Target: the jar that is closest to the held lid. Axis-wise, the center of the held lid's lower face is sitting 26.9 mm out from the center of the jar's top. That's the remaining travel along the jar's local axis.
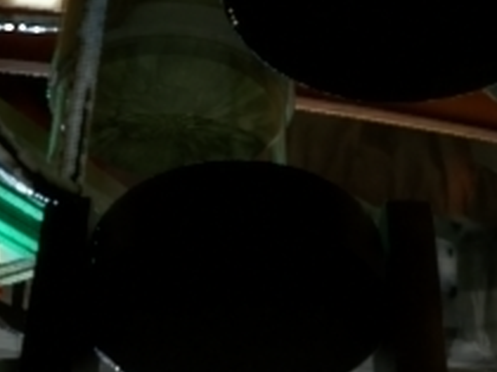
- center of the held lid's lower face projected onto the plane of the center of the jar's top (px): [236, 119]
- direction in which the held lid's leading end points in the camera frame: [0.05, -0.78, 0.62]

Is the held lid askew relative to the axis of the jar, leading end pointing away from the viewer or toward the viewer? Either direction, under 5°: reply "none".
away

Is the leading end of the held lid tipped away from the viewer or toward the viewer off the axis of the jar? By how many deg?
away, 14°

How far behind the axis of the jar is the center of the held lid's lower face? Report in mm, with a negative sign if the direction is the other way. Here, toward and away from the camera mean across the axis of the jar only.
-1.5
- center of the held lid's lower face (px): [236, 264]
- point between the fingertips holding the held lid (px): [237, 221]
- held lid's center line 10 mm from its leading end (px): [236, 317]
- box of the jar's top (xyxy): [63, 54, 278, 178]
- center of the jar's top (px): [169, 122]
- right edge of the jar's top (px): [278, 126]
